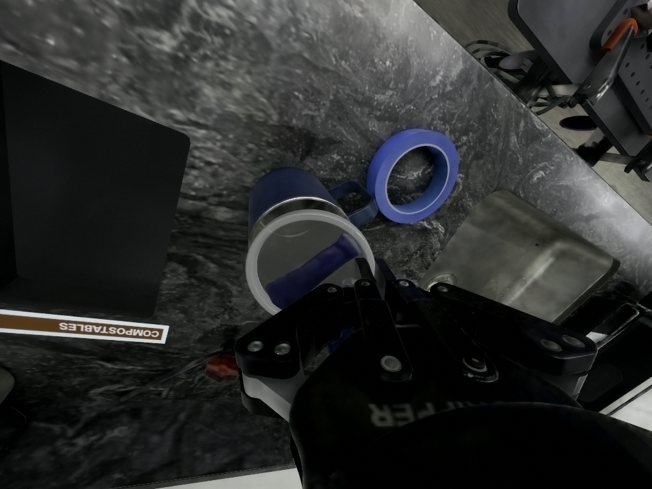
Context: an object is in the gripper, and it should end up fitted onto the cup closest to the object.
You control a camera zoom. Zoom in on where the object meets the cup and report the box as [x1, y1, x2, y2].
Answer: [200, 130, 420, 350]
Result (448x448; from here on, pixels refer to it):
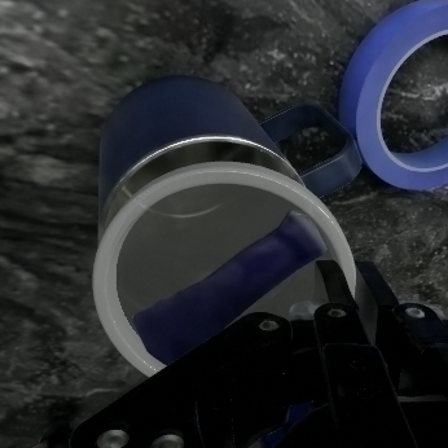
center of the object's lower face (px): (226, 284)
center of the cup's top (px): (211, 240)
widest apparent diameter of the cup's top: 220 px
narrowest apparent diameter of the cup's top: 184 px
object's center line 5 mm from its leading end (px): (225, 291)
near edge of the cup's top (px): (177, 141)
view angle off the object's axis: 29°
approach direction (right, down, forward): [-0.25, -0.50, 0.83]
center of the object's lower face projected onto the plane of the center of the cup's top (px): (212, 243)
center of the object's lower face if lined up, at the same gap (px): (225, 281)
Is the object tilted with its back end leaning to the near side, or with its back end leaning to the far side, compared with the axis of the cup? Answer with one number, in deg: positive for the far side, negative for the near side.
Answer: -12
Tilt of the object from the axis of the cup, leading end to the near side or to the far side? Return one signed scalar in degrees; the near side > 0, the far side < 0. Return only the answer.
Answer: -12
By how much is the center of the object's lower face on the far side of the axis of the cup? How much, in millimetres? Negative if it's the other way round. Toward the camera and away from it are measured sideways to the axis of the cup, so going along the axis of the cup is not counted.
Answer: +1
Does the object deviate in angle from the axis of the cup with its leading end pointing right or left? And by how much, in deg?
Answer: 11° right
